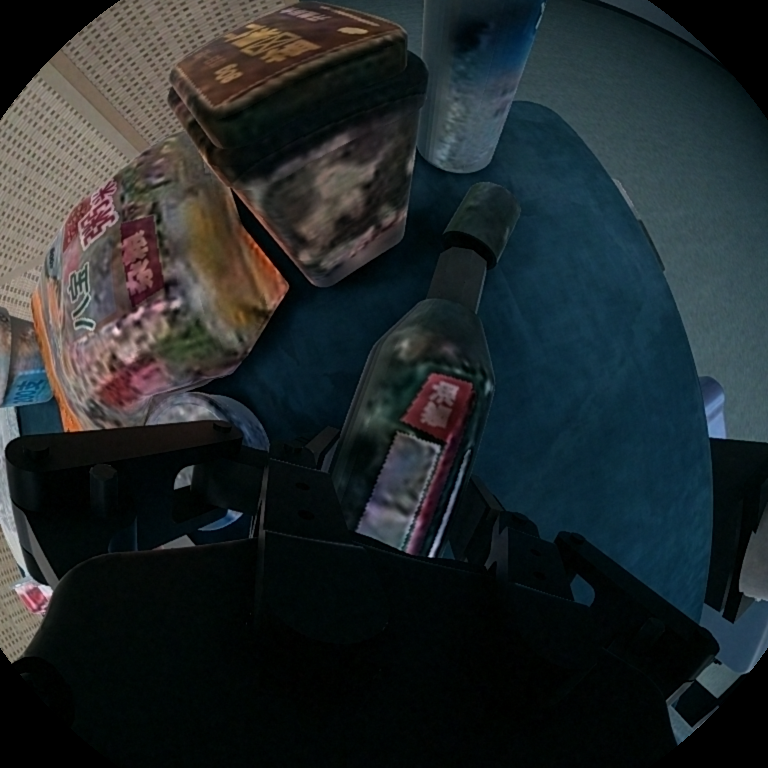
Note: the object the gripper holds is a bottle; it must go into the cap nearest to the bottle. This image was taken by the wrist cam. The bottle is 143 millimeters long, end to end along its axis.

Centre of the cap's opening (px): (468, 251)
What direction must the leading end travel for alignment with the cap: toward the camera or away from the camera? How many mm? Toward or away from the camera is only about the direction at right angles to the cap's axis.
Toward, 2.7 mm
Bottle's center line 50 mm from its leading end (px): (434, 364)
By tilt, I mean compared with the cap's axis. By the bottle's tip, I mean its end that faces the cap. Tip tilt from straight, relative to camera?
9.9° away from the camera.
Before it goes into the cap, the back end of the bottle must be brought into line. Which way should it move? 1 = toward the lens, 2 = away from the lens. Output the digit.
2
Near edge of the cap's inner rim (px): (474, 239)
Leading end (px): (463, 262)
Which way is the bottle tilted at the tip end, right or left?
Left
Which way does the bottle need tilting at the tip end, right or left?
Right
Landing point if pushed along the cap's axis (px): (468, 254)
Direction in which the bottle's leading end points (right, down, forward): [0.32, -0.92, 0.21]
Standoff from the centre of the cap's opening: 5.1 mm
